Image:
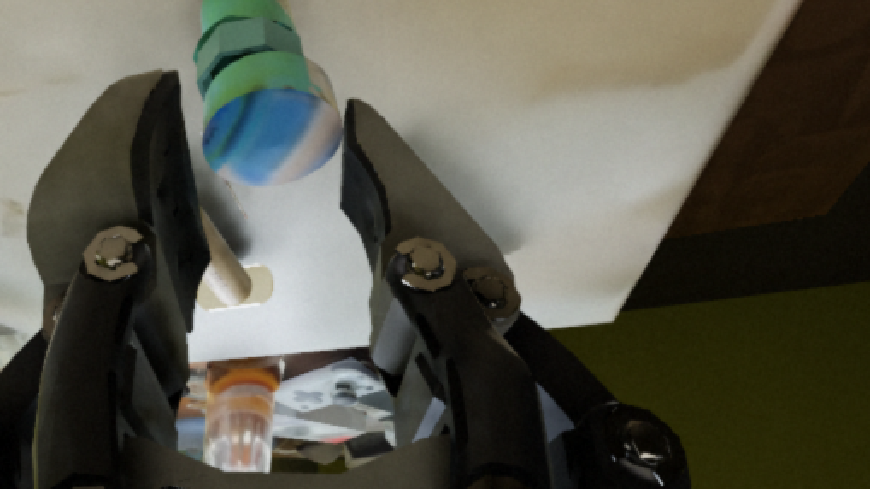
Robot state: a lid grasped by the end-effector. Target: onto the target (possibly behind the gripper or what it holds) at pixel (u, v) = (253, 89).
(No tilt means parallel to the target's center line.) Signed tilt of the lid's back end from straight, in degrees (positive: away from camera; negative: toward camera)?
-5°
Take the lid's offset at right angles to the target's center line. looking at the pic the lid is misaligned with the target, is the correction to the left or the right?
to the left
